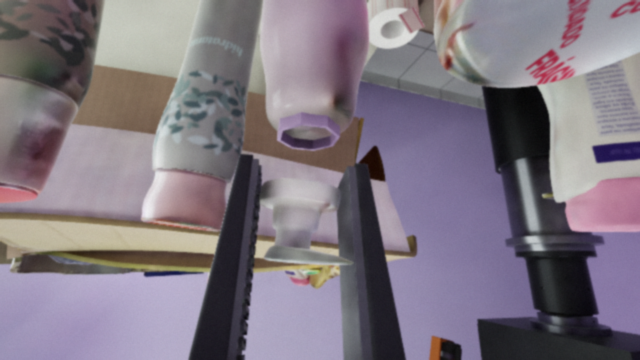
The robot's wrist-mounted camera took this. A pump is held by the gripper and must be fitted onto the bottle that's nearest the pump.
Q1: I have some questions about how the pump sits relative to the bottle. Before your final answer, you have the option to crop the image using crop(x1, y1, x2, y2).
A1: crop(190, 70, 410, 290)
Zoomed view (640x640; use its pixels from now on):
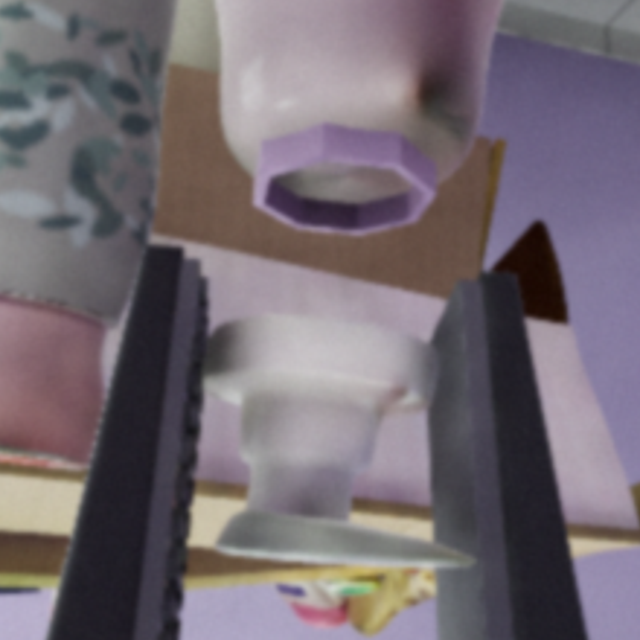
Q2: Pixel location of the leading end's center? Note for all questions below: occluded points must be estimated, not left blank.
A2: [325, 344]
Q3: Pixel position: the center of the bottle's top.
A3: [343, 200]
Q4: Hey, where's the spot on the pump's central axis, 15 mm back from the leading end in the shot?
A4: [315, 455]
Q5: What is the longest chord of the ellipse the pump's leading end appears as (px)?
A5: 231
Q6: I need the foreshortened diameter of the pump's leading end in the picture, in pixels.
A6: 59
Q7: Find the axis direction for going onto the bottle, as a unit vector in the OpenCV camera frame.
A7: [0.02, -0.96, 0.29]
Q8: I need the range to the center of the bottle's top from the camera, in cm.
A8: 12.1 cm
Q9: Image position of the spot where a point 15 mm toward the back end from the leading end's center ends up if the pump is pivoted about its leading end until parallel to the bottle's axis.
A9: [321, 455]
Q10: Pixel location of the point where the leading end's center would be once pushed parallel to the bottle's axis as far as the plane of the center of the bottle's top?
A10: [331, 201]
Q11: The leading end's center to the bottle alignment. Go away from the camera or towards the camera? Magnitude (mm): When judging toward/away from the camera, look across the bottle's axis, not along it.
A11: 0.5 mm towards
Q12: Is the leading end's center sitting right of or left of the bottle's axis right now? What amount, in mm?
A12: 1.7 mm left
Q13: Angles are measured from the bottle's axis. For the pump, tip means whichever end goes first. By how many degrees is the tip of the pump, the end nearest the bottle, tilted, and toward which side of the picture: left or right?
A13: 3° to the right
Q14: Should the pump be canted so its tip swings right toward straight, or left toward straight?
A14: Left
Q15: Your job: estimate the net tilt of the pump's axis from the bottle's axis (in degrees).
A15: 3
